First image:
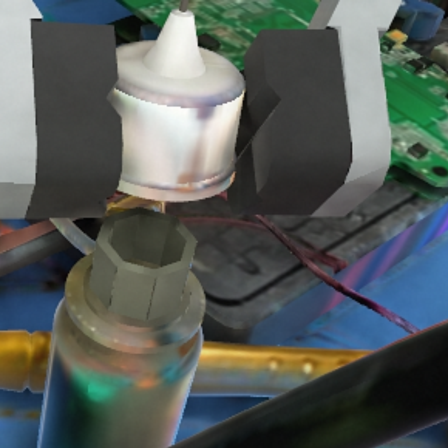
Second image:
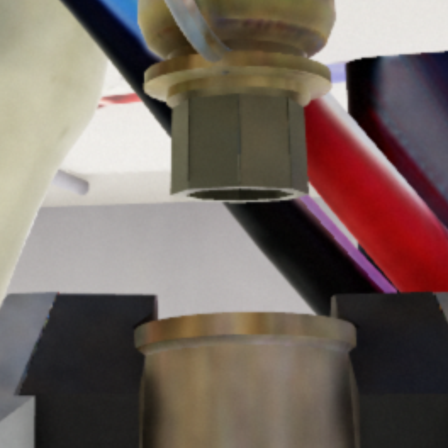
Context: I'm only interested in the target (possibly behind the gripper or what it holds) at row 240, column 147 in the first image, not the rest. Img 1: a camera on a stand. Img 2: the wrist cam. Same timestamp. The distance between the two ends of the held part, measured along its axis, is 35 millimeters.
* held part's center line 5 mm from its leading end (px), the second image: [246, 402]
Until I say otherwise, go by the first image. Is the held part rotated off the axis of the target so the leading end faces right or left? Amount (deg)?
2.6° right
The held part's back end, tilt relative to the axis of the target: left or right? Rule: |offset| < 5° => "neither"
neither
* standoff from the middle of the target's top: 11.2 mm
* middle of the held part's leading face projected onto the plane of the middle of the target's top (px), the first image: [145, 227]
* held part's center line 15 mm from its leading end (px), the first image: [176, 47]
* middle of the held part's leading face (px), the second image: [244, 331]
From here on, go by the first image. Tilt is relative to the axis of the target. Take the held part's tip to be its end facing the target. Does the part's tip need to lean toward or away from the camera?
It needs to lean away from the camera.
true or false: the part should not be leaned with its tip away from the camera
false
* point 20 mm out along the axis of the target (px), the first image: [173, 116]
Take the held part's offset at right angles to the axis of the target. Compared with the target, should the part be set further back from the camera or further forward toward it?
Further forward
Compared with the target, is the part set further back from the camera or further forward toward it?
Further back
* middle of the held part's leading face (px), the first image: [159, 161]
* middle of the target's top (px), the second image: [239, 195]
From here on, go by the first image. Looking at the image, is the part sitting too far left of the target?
Yes
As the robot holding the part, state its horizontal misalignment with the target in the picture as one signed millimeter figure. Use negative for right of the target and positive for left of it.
+0.6 mm
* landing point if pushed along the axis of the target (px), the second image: [242, 192]
